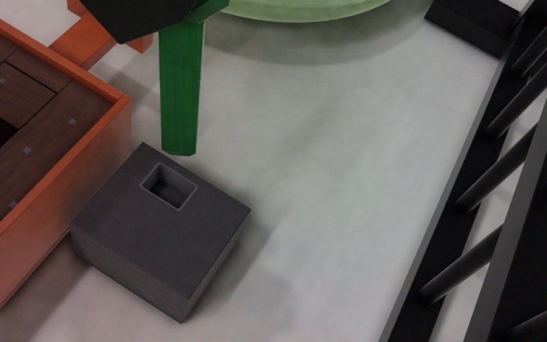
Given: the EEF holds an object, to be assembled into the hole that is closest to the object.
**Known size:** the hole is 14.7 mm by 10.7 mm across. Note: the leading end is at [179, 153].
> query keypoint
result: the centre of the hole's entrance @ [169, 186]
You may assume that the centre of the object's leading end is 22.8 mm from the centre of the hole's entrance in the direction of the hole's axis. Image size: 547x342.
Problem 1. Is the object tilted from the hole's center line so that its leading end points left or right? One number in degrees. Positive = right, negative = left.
4
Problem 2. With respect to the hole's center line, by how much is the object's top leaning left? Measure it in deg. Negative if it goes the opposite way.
4
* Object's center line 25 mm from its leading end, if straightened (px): [187, 103]
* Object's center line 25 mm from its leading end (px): [180, 100]
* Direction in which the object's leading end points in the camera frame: [-0.14, 0.53, 0.84]
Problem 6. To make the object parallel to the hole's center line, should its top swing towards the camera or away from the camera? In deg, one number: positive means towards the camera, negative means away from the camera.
1
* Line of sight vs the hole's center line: 29 deg
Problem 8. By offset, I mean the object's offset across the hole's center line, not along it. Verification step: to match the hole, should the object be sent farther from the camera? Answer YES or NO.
YES
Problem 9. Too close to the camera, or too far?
Too close.
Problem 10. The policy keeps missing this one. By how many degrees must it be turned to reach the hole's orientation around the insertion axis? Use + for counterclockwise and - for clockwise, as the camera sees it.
-28°
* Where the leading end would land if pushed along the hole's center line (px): [174, 189]
